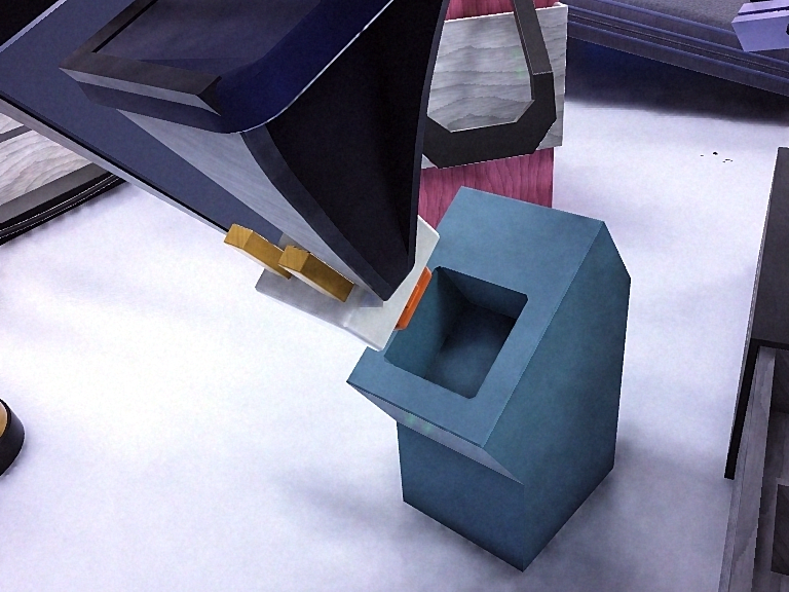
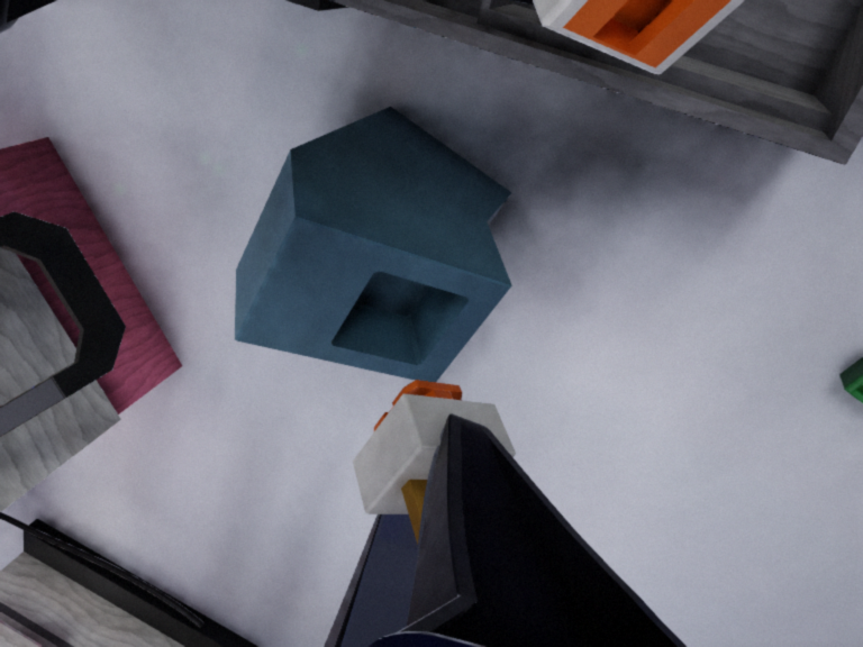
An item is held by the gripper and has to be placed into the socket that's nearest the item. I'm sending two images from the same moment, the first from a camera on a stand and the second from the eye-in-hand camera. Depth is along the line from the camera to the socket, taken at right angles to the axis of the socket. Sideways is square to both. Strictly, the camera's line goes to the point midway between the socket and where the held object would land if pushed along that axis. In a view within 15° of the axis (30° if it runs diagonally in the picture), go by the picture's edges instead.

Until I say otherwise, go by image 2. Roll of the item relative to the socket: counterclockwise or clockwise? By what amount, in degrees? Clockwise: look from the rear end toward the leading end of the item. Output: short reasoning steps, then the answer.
Across its leading end, its midline runs from (386, 406) to (443, 411)
Matched to the socket, that would run from (386, 406) to (443, 411)
So it's rolled about 0°
Answer: 0°
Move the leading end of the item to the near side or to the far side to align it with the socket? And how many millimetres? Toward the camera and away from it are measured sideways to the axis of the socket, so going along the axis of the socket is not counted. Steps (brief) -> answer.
Image 2: leading end at (415, 409), socket at (399, 321)
Image 1: leading end at (381, 287), socket at (453, 328)
Let g be the gap along the axis, d the offset away from image 2's camera, and s the offset to the right in image 2
s ≈ -0.5 mm
In image 2 it looks 21.1 mm out along the axis: 0.72 g + 0.69 d = 21.1
In image 1 it looks -5.5 mm across the axis (right is positive): -0.85 d - 0.53 s = -5.5
Solving: g = 22.8 mm, d = 6.8 mm
Answer: 6.8 mm to the near side
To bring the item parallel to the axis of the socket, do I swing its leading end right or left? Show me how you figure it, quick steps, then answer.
Leading end at (415, 409)
10 mm back along its center line: (427, 444)
If it were straight, that would be at (423, 443)
The difference has a component of 4.4 px right
At about 4.38 px/mm, that's 4.4 / 4.38 = 1.0 mm
Its rear end leans asin(1.0 / 10) = 6° that way, so its leading end points left
Answer: right
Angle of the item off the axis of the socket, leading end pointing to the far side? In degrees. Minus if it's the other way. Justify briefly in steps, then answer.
If it were straight, the item would be seen about 53° from end-on
It's seen about 57° from end-on
Its rear end leans 57 - 53 = 4° to the far side, so its leading end points to the near side
Answer: -4
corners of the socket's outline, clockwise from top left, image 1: (436, 264), (530, 295), (473, 400), (381, 359)
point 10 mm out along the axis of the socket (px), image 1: (435, 309)
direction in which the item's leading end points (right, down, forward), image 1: [0.49, 0.36, 0.79]
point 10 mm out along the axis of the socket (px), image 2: (405, 350)
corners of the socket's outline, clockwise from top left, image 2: (375, 269), (470, 298), (420, 366), (329, 344)
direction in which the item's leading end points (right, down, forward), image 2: [-0.28, -0.72, 0.63]
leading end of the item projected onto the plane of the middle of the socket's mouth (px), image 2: (401, 339)
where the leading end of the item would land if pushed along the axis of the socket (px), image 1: (426, 334)
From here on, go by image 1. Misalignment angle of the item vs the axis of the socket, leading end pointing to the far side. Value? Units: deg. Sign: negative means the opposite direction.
3
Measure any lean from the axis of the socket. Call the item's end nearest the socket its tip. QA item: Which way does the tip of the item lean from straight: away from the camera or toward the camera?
The tip leans 3° away from the camera.
